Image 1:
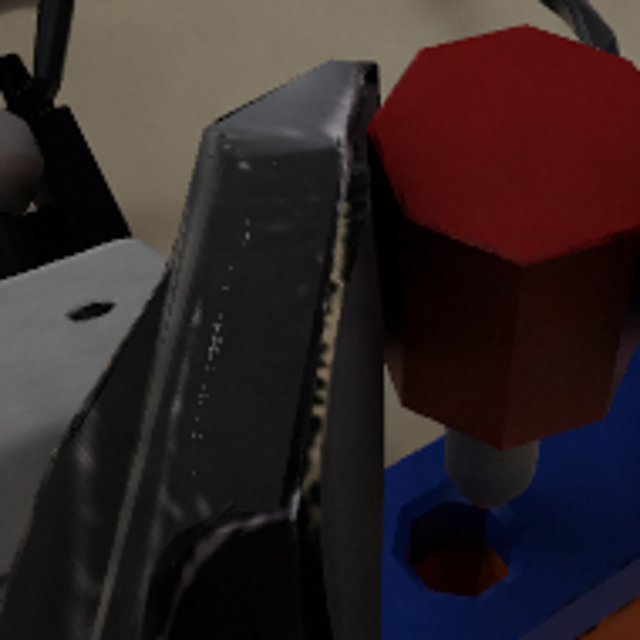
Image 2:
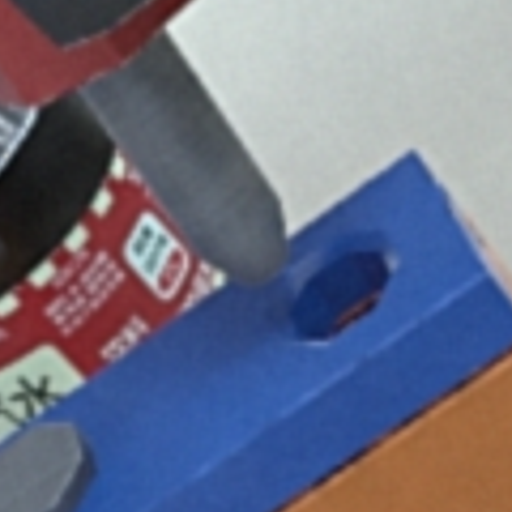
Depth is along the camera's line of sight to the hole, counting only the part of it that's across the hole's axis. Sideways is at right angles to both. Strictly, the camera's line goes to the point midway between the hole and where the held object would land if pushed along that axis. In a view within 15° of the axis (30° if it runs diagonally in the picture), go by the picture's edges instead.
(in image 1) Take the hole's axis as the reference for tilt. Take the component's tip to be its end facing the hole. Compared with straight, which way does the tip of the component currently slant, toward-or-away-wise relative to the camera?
Away from the camera

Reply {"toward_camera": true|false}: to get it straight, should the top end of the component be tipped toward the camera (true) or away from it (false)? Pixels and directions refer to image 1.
{"toward_camera": false}

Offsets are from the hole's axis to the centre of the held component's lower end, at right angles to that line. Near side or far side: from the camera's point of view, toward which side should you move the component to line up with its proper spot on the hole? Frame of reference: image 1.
Near side

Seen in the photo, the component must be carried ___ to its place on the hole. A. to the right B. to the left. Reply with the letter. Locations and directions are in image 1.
B
